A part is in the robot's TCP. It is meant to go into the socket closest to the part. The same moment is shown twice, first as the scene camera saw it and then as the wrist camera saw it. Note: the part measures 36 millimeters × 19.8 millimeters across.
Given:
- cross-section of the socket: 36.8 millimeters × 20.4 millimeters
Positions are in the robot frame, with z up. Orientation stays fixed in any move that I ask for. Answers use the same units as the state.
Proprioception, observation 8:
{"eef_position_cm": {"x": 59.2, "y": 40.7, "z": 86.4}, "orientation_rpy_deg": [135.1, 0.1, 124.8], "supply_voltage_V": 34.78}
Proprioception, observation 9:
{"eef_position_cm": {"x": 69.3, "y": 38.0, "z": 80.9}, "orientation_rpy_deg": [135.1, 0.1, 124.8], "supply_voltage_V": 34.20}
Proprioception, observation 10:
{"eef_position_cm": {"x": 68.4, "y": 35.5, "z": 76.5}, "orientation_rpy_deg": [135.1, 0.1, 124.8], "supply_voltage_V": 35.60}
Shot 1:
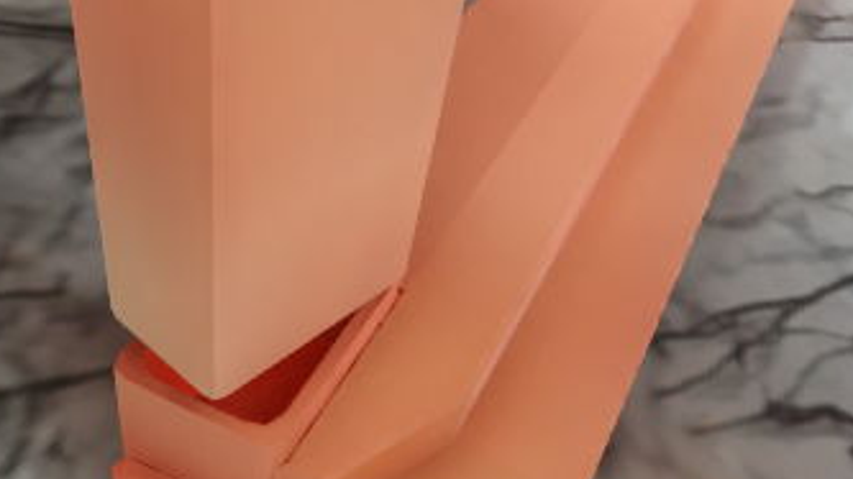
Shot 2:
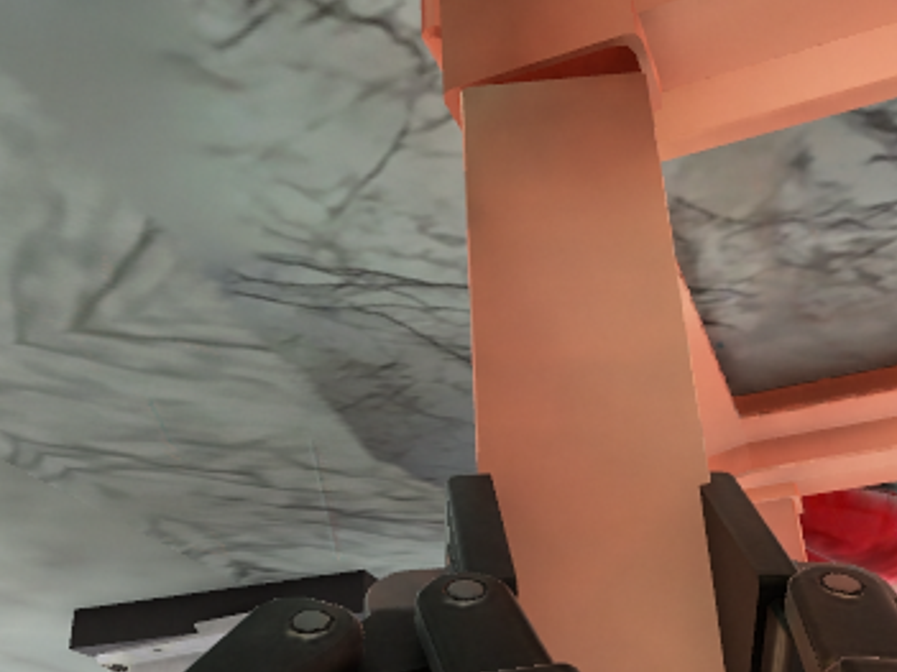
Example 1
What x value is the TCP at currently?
68.4 cm
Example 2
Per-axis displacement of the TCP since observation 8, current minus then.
{"x": 9.2, "y": -5.2, "z": -9.9}
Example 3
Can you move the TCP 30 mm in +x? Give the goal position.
{"x": 71.4, "y": 35.5, "z": 76.5}
